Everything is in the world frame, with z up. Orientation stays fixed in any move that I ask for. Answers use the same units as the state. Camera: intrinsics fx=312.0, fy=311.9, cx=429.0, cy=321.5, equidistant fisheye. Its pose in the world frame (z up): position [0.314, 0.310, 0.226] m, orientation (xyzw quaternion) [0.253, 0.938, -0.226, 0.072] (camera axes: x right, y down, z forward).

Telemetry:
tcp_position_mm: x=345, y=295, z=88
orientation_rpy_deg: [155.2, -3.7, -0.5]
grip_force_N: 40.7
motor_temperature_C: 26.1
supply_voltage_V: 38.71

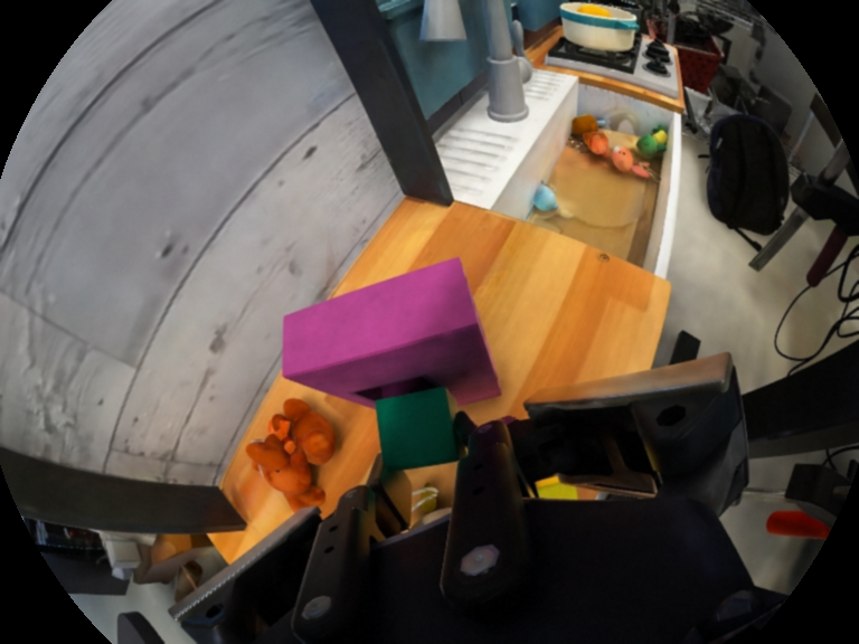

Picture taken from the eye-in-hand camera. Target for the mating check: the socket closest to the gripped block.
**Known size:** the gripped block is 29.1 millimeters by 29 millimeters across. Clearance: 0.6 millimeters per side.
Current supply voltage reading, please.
38.71 V
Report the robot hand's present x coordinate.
345 mm
